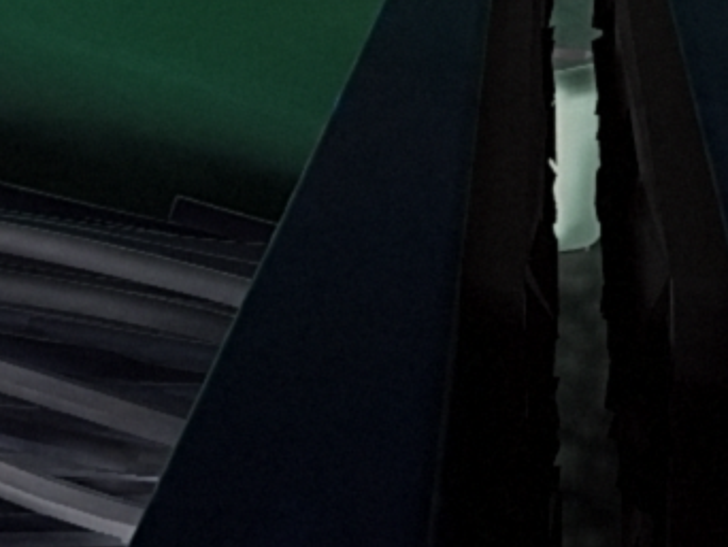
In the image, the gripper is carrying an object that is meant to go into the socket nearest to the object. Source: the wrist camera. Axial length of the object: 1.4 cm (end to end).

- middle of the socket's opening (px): (562, 242)
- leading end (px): (571, 255)
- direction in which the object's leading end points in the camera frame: [0.00, 0.95, 0.32]
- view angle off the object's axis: 62.0°
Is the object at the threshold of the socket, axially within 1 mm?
yes
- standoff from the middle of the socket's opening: 0.000 m
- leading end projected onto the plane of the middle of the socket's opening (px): (571, 256)
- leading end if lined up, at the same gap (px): (562, 241)
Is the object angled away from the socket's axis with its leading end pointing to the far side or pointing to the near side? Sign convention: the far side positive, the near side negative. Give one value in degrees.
0.0
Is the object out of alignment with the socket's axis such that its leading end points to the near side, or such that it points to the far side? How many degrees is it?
0.0°
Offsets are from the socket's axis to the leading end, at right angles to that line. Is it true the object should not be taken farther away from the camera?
No
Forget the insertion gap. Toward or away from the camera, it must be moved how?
Away from the camera
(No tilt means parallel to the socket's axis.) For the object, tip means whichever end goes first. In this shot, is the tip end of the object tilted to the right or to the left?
It's tilted to the right.
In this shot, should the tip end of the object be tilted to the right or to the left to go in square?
It should be tilted to the left.
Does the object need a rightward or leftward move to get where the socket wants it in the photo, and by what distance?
Leftward, 1 mm
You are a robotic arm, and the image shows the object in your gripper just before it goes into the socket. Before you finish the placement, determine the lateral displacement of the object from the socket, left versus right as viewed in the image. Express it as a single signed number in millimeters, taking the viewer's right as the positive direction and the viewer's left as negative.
+1 mm
